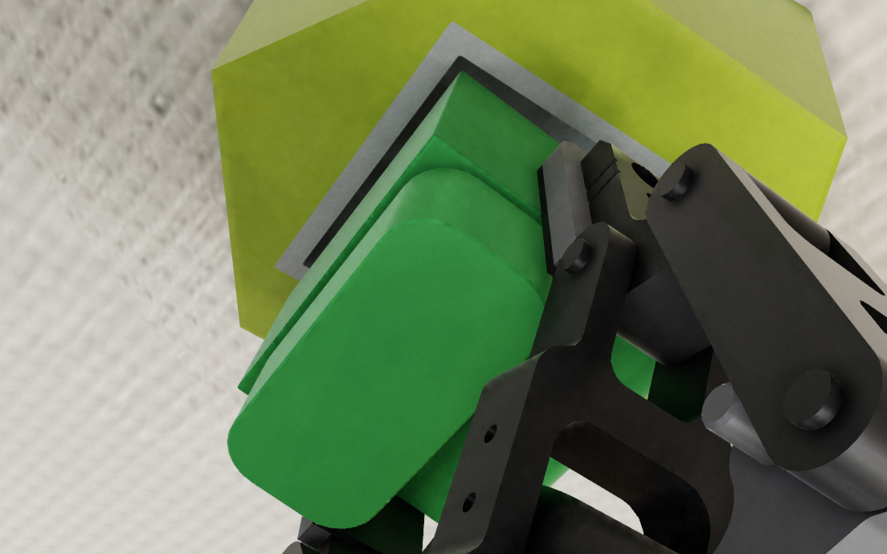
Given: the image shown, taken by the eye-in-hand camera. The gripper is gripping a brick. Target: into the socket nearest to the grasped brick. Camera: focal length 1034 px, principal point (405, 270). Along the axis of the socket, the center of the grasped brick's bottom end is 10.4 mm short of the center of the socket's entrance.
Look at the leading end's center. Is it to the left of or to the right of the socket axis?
left
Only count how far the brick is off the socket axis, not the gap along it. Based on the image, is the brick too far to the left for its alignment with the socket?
Yes
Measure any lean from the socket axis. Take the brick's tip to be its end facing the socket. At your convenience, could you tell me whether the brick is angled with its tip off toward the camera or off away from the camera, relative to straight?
Away
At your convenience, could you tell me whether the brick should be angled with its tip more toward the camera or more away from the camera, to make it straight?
Toward
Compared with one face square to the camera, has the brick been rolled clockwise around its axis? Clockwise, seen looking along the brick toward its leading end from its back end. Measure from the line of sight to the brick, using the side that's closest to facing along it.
yes
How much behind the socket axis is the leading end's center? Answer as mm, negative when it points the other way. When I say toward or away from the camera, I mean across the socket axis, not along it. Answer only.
0.3
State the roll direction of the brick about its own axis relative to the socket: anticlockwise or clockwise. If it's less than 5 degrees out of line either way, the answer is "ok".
ok
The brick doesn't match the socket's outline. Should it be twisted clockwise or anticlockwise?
anticlockwise
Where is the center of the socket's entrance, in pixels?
(502, 247)
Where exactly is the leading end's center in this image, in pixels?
(493, 279)
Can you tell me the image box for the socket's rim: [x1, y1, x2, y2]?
[301, 54, 729, 396]
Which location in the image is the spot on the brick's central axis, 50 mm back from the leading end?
(464, 419)
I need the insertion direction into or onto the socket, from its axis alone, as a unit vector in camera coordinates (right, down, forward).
[0.16, -0.64, 0.75]
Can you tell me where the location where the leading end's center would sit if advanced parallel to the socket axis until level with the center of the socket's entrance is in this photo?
(497, 247)
